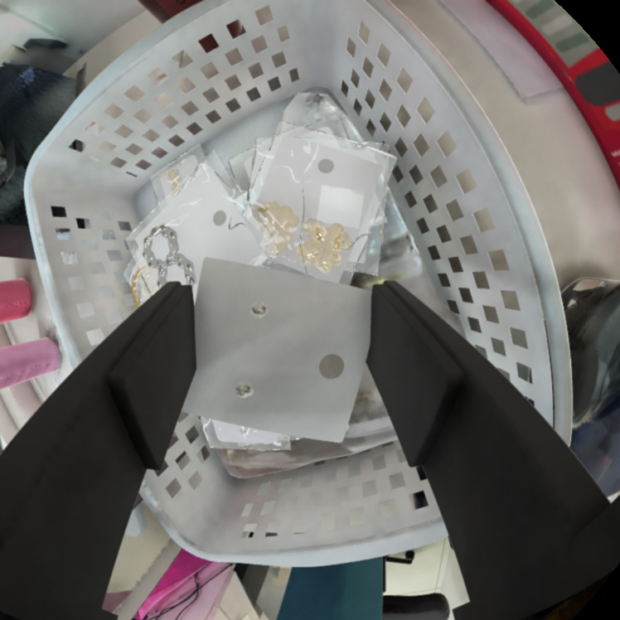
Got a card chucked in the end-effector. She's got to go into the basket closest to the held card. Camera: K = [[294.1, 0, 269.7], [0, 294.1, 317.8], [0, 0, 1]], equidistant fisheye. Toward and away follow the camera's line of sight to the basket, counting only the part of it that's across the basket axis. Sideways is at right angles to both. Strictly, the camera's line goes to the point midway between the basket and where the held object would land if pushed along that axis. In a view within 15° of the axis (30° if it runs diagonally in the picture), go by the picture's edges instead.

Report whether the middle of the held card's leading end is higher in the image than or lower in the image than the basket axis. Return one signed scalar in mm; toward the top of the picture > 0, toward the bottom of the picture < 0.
-23.0

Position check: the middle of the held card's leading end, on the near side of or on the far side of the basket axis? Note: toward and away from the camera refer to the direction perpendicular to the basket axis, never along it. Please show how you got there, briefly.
Leading end at (276, 355), basket at (237, 285)
Gap along the axis ≈ 12.0 mm
Pushed straight in, it lands at (286, 344)
Its miss has a component of 15.3 px to the near side
Scale that way ≈ 3.12 px/mm
Offset = 15.3 / 3.12 = 4.9 mm
Answer: Near side

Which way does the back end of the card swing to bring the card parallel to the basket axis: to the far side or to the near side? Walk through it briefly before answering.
Leading end at (276, 355)
10 mm back along its center line: (276, 364)
If it were straight, that would be at (266, 367)
The difference has a component of 9.6 px to the near side
At about 4.01 px/mm, that's 9.6 / 4.01 = 2.4 mm
Its back end leans asin(2.4 / 10) = 14° that way, so its leading end points to the far side
Answer: Far side

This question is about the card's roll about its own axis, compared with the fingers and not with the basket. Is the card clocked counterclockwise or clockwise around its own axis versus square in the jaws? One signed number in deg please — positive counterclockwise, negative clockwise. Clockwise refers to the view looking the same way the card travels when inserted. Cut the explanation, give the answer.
-12
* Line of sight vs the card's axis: 12°
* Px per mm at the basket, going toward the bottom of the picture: 3.2
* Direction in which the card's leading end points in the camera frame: [0.03, -0.08, 1.00]
